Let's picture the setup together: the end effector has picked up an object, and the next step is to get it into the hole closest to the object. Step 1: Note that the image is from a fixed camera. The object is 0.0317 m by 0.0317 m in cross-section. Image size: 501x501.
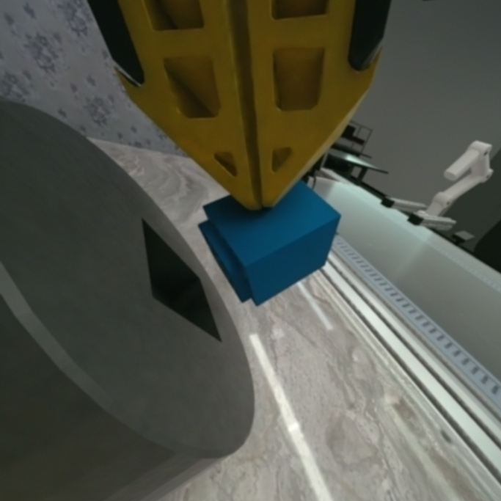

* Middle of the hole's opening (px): (184, 284)
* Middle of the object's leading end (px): (220, 266)
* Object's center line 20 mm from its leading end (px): (264, 244)
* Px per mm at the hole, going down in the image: 2.9
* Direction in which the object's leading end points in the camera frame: [-0.83, 0.49, -0.27]
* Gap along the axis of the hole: 13.5 mm
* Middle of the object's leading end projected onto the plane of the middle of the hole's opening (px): (189, 283)
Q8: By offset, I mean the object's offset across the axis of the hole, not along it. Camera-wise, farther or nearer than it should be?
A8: Farther
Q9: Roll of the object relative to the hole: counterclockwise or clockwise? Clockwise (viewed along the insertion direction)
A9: Counterclockwise
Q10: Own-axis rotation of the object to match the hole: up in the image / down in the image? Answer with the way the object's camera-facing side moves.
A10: Up
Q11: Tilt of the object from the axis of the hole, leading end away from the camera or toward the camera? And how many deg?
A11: 9° toward
